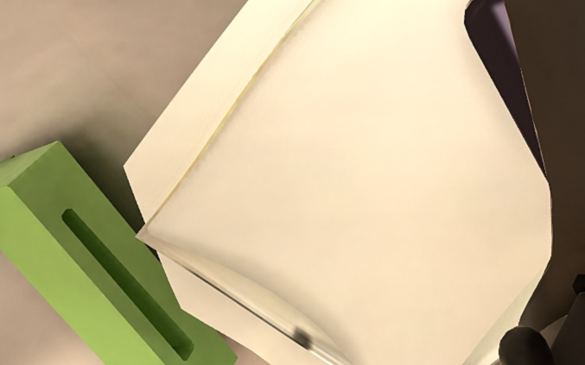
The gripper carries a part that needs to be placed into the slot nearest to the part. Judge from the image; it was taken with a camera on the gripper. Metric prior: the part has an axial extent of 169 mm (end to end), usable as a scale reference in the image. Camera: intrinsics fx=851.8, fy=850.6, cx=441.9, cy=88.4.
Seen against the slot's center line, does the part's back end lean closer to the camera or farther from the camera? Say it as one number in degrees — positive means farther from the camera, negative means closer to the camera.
3.4

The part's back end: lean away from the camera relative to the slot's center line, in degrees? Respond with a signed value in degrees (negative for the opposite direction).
3.4

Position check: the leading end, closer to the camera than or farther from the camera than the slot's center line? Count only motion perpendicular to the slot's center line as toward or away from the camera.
Closer

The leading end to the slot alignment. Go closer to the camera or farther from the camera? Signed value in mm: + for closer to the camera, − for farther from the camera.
-3.8

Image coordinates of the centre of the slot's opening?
(131, 284)

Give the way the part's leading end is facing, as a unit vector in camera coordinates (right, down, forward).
[-0.84, 0.26, 0.47]

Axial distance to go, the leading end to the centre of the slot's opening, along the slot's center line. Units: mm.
175.7 mm

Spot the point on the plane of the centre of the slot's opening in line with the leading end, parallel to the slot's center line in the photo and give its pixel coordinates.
(111, 227)
